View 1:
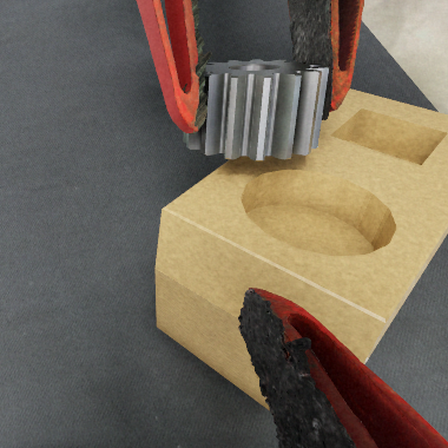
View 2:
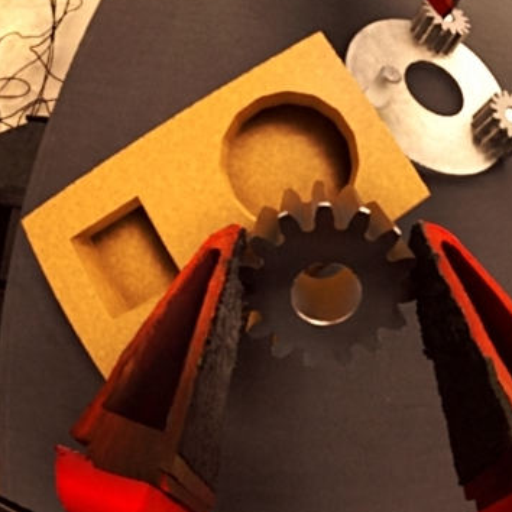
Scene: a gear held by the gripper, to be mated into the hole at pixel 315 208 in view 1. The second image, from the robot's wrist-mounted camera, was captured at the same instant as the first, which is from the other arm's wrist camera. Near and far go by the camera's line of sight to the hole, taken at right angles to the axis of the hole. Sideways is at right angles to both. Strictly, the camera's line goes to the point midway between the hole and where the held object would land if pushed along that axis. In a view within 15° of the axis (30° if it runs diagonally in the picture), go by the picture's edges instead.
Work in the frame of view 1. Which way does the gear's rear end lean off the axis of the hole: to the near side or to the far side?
Far side
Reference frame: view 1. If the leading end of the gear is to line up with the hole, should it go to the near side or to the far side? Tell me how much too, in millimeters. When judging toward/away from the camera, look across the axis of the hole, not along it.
16 mm to the near side
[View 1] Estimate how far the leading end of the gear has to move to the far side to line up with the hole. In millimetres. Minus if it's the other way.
-16
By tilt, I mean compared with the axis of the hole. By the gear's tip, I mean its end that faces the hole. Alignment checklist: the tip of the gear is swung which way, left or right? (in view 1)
right
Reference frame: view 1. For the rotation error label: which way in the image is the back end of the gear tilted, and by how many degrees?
Left, 8.0°
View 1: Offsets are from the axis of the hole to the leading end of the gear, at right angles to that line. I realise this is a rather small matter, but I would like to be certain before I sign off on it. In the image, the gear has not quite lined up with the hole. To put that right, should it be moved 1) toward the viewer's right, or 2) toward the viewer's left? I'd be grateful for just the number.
1
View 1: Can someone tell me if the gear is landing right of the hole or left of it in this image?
It's landing left of it.
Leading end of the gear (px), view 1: (247,143)
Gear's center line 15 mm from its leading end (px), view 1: (251,98)
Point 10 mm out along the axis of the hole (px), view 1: (324,181)
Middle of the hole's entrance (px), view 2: (289,158)
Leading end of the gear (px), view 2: (321,254)
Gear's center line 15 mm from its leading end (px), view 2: (324,276)
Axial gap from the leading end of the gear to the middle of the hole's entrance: 9 mm
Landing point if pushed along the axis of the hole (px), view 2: (319,250)
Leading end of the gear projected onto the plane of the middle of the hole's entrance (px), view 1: (242,164)
